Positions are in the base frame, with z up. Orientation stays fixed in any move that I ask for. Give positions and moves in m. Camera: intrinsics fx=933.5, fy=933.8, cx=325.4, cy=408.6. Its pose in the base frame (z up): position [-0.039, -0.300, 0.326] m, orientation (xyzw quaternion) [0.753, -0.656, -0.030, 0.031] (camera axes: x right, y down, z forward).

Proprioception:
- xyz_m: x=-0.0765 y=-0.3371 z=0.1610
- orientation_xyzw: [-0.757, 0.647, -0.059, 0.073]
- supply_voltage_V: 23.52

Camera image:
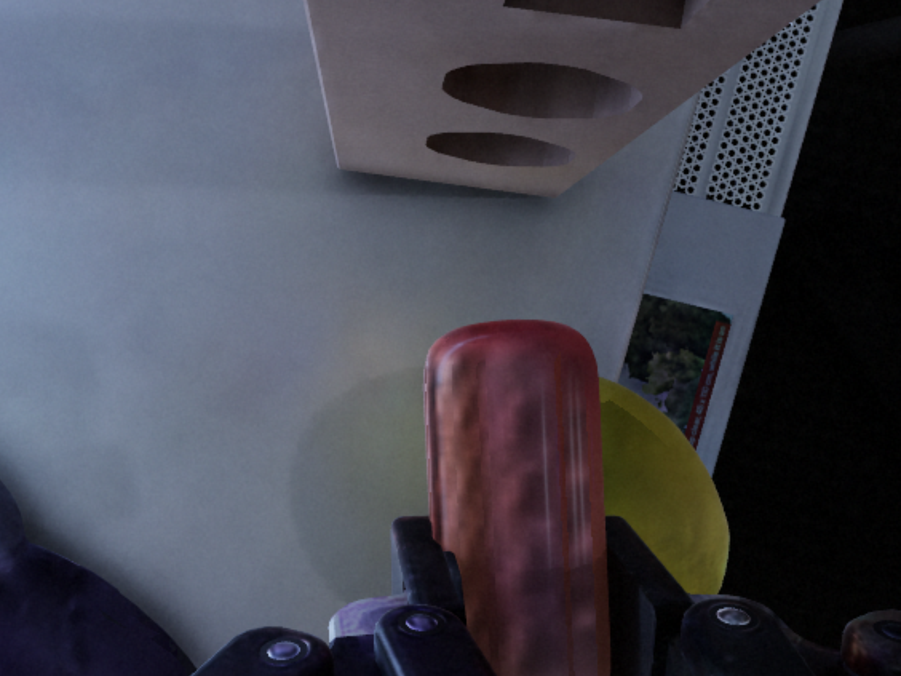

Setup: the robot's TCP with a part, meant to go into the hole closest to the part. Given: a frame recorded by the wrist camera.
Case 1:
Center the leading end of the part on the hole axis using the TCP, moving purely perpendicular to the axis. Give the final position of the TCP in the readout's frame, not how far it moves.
x=-0.0765 y=-0.3382 z=0.1534
